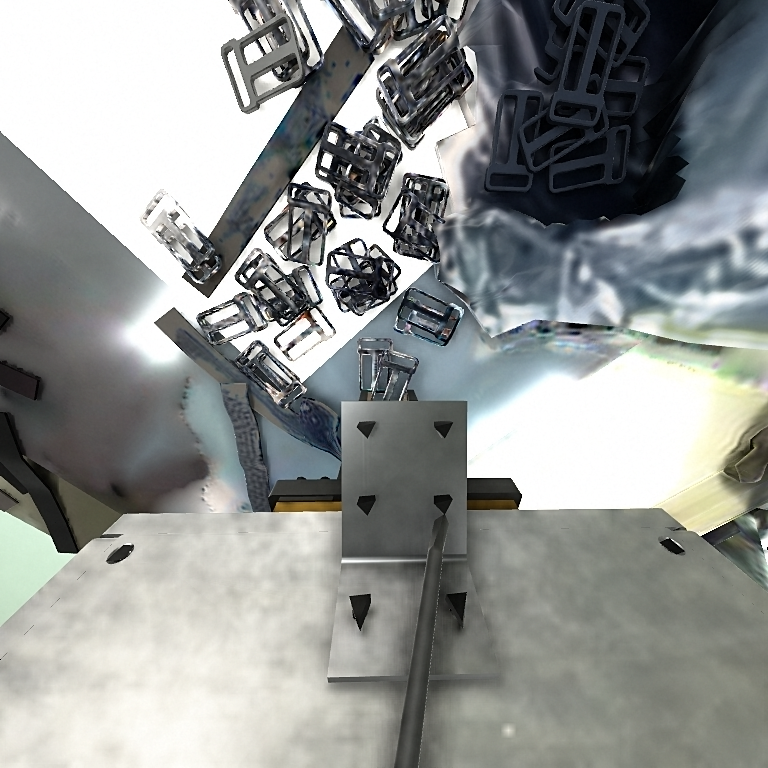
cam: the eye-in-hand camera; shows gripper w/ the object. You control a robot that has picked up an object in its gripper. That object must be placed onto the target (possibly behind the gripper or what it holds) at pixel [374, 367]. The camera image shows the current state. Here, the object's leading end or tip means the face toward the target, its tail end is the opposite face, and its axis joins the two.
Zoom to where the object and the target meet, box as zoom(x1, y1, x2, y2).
zoom(330, 340, 480, 490)
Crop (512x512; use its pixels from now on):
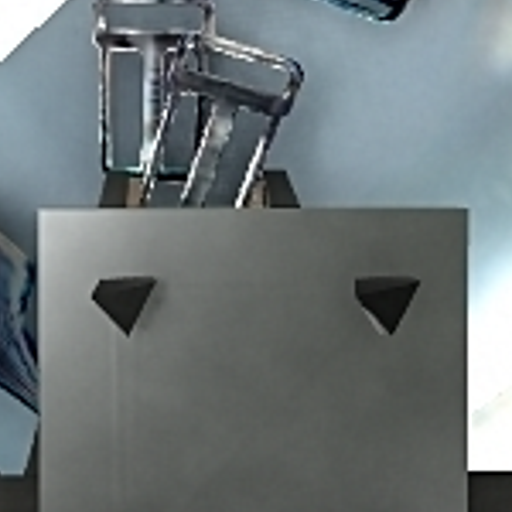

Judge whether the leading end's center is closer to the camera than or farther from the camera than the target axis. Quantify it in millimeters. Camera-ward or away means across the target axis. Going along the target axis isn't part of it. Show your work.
Leading end at [212, 140], target at [152, 92]
Gap along the axis ≈ 10.4 mm
Pushed straight on, it lands at [209, 123]
Its miss has a component of 35.3 px farther from the camera
Scale that way ≈ 5.17 px/mm
Offset = 35.3 / 5.17 = 6.8 mm
Answer: farther, 6.8 mm

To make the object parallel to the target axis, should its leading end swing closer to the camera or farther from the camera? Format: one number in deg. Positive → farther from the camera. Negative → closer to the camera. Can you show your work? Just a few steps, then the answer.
Leading end at [212, 140]
10 mm back along its center line: [216, 161]
If it were straight, that would be at [216, 160]
The difference has a component of 1.5 px farther from the camera
At about 5.7 px/mm, that's 1.5 / 5.7 = 0.3 mm
Its tail end leans asin(0.3 / 10) = 2° that way, so its leading end points closer to the camera
Answer: +2

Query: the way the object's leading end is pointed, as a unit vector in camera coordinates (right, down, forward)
[-0.02, -0.36, 0.93]
